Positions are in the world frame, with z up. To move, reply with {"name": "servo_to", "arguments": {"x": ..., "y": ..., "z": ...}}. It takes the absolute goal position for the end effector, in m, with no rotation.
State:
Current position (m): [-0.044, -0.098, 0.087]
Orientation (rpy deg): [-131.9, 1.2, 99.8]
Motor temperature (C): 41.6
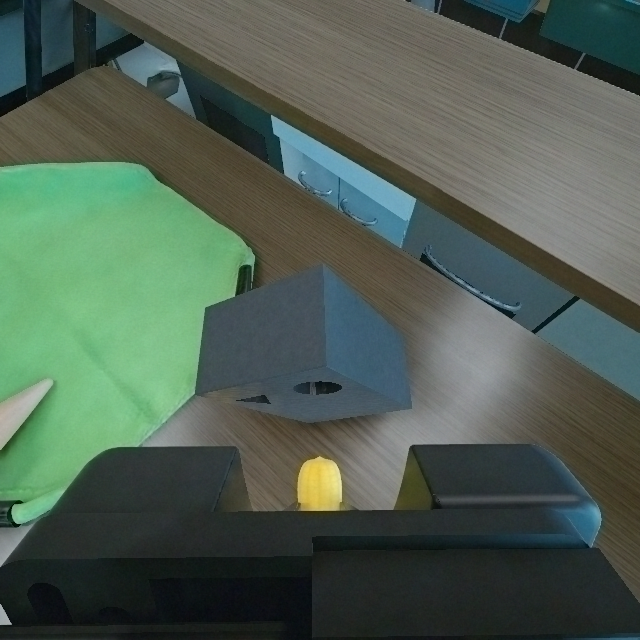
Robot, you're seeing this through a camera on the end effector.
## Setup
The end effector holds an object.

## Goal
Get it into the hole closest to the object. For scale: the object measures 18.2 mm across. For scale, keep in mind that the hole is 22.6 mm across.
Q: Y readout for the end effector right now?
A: -0.098 m
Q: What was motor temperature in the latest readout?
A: 41.6 C
